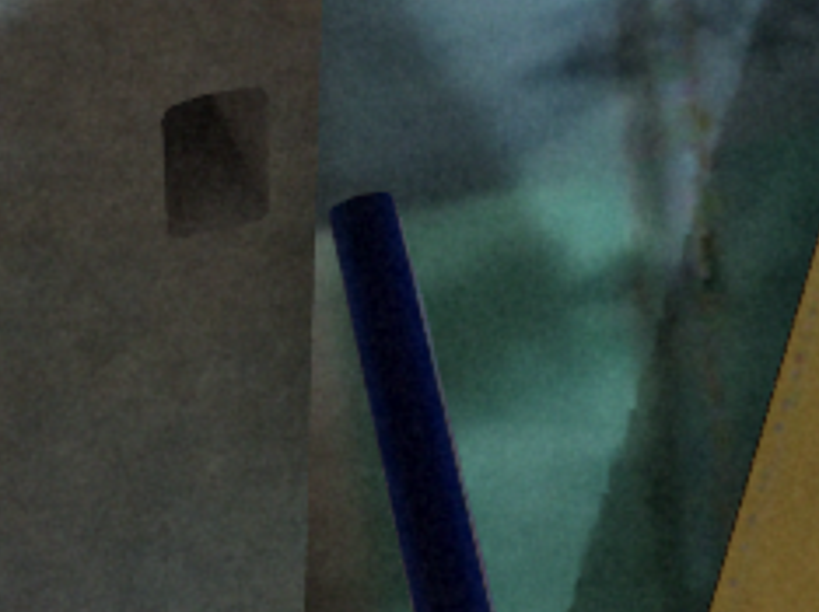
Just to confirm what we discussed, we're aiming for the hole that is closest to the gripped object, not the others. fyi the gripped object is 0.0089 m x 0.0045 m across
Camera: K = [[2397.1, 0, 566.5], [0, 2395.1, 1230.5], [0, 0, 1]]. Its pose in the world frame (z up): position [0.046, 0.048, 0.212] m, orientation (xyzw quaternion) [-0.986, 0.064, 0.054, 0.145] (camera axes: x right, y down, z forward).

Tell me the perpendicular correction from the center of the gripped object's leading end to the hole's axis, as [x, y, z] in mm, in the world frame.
[-7.2, -2.1, 6.0]

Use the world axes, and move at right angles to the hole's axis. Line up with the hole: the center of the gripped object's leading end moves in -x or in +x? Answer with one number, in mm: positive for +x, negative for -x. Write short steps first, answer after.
Move right ≈ -7.0 mm, along [0.96, 0.28, 0.08]
Move away from the camera ≈ -6.6 mm, along [0.08, 0.02, -1.00]
x: -7.0 × 0.96 + -6.6 × 0.08 = -7.2 mm
So: -7.2

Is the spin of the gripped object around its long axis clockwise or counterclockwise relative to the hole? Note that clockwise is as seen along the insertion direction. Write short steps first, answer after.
Across its leading end, its midline runs from (341, 257) to (406, 238)
Matched to the hole, that would run from (340, 249) to (406, 245)
So it's rolled about 15° counterclockwise
So: Counterclockwise

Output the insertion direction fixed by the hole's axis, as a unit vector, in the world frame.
[-0.28, 0.96, 0.00]

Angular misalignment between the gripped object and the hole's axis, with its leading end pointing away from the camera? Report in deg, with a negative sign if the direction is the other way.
11

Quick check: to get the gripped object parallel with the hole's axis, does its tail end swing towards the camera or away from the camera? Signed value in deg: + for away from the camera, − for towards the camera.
11

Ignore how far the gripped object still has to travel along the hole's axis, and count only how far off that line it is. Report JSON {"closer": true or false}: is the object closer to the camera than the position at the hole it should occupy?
{"closer": false}

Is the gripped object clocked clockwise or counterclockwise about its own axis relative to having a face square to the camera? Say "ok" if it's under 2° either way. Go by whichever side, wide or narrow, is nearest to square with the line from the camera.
Counterclockwise
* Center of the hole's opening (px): (216, 163)
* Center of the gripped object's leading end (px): (373, 247)
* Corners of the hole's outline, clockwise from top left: (161, 103), (268, 80), (268, 219), (167, 241)
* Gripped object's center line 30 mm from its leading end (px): (447, 575)
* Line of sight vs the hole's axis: 47°
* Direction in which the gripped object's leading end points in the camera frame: [-0.19, -0.86, 0.47]
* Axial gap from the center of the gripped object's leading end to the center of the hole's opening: 6.1 mm
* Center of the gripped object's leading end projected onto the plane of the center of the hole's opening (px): (341, 181)
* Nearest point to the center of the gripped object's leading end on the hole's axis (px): (248, 232)
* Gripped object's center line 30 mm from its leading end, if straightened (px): (544, 600)
